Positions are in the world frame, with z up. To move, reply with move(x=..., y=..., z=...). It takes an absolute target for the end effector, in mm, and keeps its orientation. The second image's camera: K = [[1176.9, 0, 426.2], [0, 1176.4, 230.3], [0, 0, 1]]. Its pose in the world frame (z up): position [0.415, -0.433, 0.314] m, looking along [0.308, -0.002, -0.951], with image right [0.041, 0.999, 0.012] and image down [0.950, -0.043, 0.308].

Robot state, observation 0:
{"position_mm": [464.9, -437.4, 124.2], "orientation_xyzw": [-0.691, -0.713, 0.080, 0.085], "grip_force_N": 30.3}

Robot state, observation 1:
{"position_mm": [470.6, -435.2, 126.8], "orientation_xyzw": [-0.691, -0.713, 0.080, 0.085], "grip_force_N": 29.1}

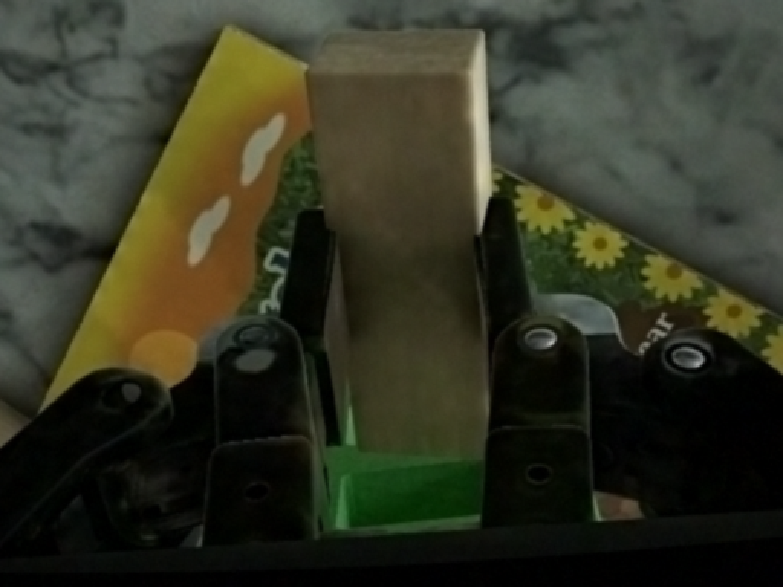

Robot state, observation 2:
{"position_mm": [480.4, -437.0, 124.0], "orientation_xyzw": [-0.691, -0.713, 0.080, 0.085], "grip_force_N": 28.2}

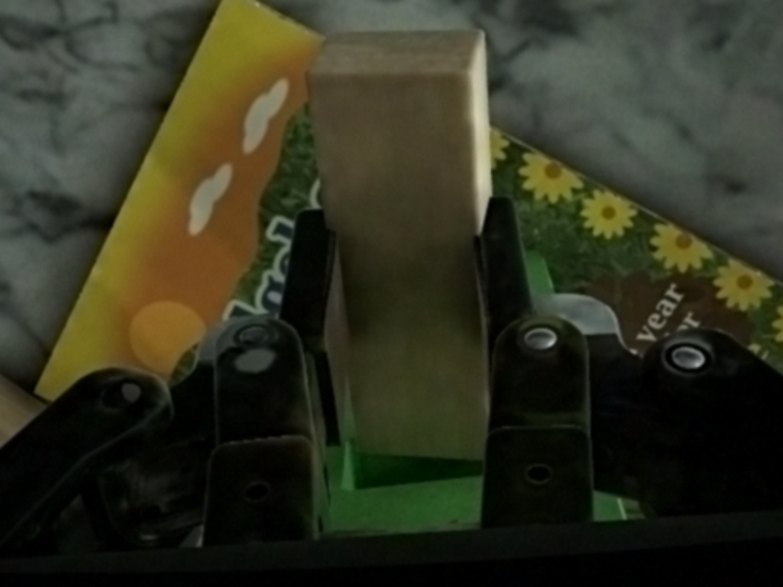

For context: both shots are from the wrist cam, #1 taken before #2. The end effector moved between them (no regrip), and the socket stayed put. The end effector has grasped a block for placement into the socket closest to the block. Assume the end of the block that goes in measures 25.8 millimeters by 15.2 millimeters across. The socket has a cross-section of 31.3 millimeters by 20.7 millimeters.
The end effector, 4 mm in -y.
move(x=480.4, y=-441.0, z=124.0)
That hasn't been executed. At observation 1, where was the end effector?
[470.6, -435.2, 126.8]
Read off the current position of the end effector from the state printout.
[480.4, -437.0, 124.0]
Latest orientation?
[-0.691, -0.713, 0.080, 0.085]
